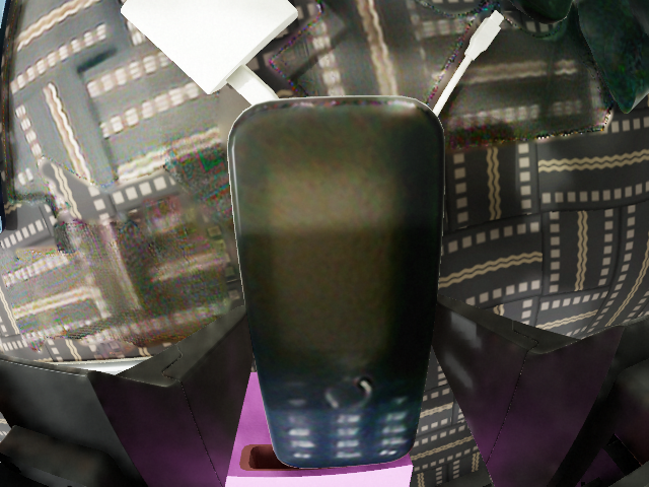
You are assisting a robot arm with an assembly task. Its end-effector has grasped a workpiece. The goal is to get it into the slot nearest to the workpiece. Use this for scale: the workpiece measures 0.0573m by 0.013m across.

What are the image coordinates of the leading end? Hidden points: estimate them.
(344, 457)
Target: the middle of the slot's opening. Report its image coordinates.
(315, 455)
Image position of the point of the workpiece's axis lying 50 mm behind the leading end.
(343, 373)
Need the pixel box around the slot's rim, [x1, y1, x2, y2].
[247, 438, 384, 468]
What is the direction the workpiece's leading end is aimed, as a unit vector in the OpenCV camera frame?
[0.04, 0.95, 0.31]
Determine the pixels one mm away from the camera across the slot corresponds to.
1.7
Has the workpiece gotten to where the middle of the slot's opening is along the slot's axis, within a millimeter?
yes
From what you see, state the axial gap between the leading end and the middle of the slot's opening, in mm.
0.6 mm
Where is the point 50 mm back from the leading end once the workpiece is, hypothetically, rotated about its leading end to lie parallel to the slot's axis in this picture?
(340, 370)
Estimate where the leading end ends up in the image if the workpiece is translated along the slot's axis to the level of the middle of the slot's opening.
(344, 458)
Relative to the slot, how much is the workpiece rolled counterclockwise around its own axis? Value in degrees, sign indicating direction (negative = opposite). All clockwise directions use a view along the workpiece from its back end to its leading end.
-1
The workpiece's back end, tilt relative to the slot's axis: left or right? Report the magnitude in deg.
right, 1°
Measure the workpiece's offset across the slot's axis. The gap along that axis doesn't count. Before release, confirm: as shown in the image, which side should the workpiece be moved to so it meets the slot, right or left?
Left
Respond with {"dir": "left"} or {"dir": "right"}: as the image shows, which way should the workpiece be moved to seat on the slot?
{"dir": "left"}
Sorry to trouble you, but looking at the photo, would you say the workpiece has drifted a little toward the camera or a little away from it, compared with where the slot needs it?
toward
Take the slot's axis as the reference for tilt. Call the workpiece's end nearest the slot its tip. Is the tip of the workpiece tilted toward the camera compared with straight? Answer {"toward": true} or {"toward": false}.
{"toward": false}
